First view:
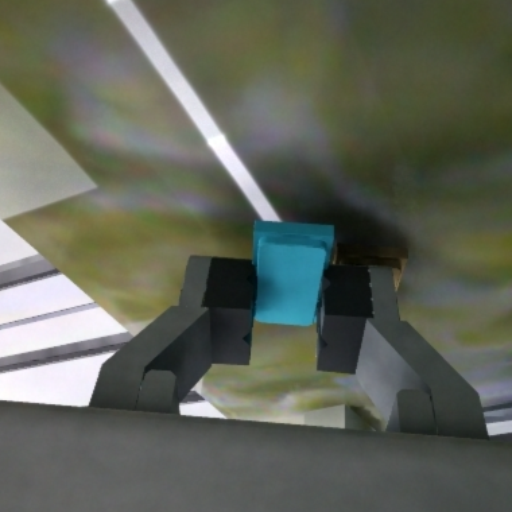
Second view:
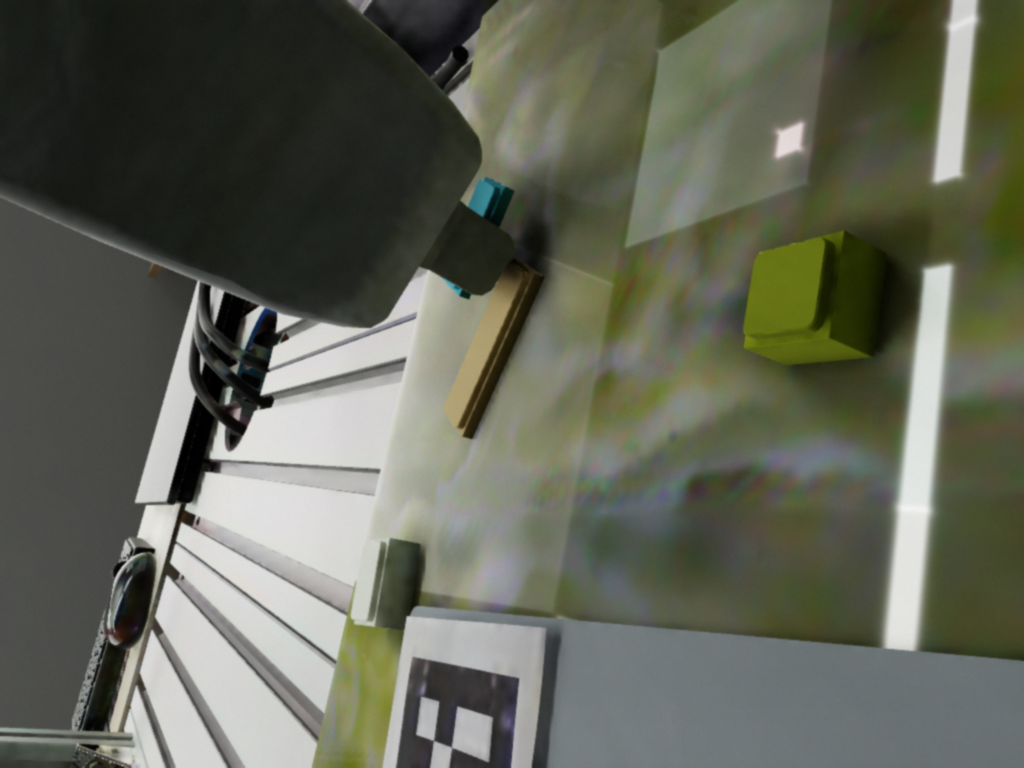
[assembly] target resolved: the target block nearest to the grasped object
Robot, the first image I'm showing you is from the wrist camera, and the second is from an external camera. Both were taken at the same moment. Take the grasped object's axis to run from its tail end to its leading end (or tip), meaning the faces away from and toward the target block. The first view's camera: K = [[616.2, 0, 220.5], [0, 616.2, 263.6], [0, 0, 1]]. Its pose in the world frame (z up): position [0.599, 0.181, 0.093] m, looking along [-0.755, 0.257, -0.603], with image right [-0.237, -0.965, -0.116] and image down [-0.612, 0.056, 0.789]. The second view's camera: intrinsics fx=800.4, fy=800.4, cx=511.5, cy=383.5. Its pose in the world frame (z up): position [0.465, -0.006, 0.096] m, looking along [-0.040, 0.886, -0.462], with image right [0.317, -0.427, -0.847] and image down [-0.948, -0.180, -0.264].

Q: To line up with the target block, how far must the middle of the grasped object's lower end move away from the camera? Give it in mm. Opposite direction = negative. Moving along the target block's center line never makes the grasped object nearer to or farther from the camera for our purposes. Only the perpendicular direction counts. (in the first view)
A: 26.1
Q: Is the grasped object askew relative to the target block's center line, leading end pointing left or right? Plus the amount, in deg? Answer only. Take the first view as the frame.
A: Left, 0.6°
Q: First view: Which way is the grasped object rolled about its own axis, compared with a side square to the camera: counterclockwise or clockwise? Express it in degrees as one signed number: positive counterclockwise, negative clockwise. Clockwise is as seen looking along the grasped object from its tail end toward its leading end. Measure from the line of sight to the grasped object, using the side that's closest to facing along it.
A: -2.4
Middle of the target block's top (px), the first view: [356, 320]
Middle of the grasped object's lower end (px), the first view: [288, 269]
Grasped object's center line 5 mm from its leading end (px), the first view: [287, 288]
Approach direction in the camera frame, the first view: [0.12, -0.79, 0.60]
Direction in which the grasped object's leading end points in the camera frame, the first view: [0.10, -0.80, 0.60]
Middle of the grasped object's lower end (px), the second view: [482, 239]
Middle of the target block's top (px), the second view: [481, 344]
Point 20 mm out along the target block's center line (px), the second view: [414, 322]
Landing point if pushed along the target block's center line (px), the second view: [494, 244]
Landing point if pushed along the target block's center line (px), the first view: [289, 254]
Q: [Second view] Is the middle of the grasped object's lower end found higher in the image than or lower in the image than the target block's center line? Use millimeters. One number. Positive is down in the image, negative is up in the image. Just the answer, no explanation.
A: -26.9
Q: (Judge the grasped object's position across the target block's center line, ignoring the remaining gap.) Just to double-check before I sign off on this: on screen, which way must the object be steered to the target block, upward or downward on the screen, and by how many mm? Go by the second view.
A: Downward, 26.9 mm
